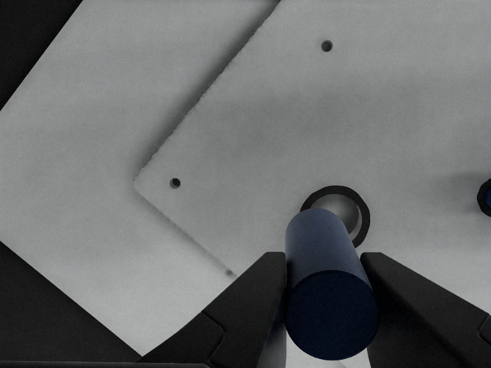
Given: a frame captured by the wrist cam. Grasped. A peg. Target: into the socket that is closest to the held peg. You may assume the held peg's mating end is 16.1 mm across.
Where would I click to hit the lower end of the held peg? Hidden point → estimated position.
(316, 238)
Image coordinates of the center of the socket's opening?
(334, 221)
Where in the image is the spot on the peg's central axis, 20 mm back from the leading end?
(320, 261)
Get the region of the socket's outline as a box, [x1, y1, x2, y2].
[306, 194, 362, 248]
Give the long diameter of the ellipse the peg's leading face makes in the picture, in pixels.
62
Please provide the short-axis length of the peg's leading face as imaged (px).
60
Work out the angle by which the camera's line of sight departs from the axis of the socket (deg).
15
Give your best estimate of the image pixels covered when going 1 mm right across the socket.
3.3
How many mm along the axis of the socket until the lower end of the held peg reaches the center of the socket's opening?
27 mm
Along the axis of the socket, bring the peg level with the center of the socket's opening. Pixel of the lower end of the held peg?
(310, 213)
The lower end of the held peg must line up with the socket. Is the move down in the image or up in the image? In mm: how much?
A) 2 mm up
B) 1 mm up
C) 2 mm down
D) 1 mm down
C
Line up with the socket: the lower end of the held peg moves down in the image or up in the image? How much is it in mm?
2 mm down
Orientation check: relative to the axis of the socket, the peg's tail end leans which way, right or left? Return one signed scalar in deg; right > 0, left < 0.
-1
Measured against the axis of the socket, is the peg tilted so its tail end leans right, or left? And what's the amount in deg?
1° left
